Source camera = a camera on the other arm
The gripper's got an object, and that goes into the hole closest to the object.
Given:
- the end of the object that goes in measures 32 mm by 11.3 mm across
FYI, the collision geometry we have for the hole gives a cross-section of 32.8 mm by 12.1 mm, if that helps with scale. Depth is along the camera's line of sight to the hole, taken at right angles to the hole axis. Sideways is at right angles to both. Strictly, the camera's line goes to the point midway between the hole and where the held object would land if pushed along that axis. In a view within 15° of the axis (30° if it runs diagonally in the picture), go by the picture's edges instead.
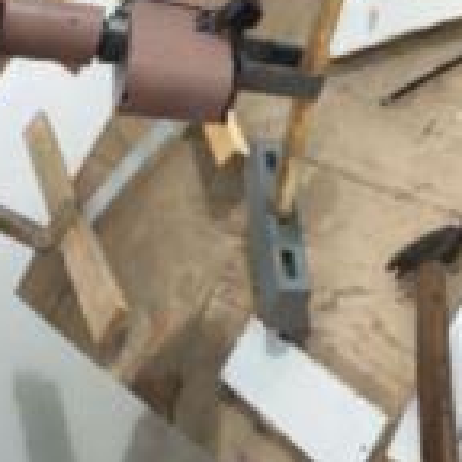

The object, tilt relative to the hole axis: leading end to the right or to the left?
Right
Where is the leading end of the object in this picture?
(279,206)
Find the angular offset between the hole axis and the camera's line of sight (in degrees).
49°
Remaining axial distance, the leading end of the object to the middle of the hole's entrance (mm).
Hard to tell from this far: probably 0 to 32 mm. A closer look would settle it.
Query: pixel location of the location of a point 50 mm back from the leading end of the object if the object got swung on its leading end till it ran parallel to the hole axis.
(296,163)
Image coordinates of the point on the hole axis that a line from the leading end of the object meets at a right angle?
(281,206)
